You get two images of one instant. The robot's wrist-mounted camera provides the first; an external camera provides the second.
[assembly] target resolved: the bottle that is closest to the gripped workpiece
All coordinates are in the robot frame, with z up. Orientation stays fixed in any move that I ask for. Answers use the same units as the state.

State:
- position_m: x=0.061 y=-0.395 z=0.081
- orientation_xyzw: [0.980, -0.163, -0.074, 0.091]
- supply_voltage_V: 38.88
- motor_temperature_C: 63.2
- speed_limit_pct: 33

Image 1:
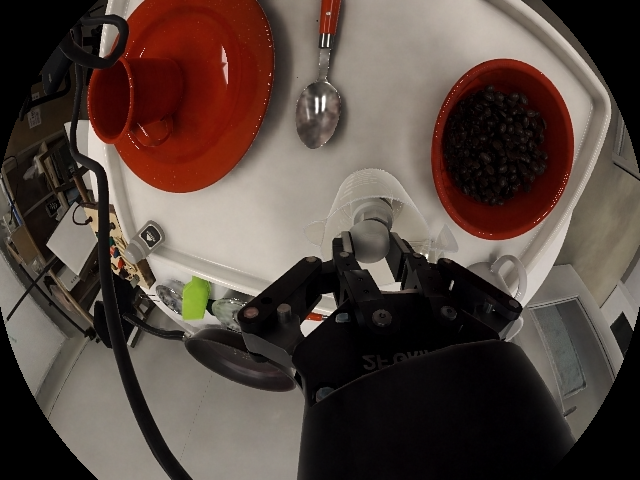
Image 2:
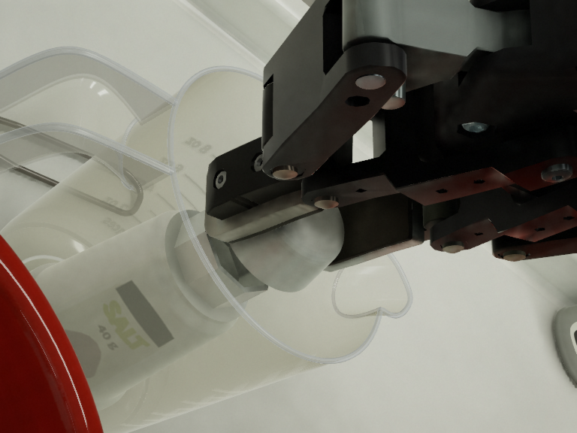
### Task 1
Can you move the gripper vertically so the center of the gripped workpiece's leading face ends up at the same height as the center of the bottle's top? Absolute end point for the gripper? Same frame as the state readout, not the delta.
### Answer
x=0.061 y=-0.395 z=0.075
